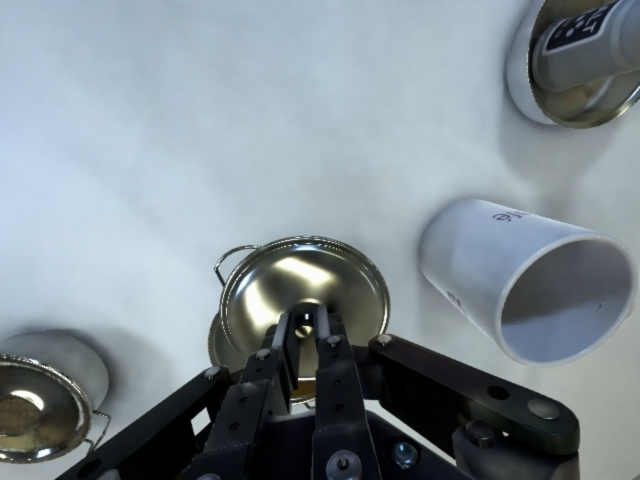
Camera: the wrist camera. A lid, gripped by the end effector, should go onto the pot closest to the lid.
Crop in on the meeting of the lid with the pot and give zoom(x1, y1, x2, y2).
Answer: zoom(180, 100, 530, 450)
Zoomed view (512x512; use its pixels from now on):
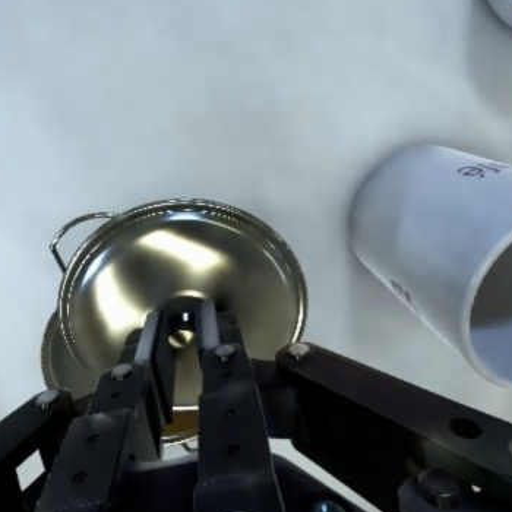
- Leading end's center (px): (185, 315)
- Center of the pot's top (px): (159, 359)
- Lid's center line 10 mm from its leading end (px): (185, 331)
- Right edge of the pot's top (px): (271, 348)
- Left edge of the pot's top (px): (41, 371)
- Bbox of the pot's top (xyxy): [40, 256, 269, 447]
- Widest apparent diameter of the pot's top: 231 px
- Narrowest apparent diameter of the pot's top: 190 px
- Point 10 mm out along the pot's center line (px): (159, 376)
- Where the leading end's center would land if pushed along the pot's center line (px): (184, 308)

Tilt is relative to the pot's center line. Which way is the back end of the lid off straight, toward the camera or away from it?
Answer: Away from the camera, by 2°.

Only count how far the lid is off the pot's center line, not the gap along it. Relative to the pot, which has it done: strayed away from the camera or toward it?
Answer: toward

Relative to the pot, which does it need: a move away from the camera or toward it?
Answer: away

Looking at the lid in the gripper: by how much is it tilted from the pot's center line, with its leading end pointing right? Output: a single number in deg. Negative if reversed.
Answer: 3

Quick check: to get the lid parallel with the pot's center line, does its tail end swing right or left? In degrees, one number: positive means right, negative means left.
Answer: 3

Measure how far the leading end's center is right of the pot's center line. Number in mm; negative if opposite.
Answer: 11

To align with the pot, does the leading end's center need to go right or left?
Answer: Left
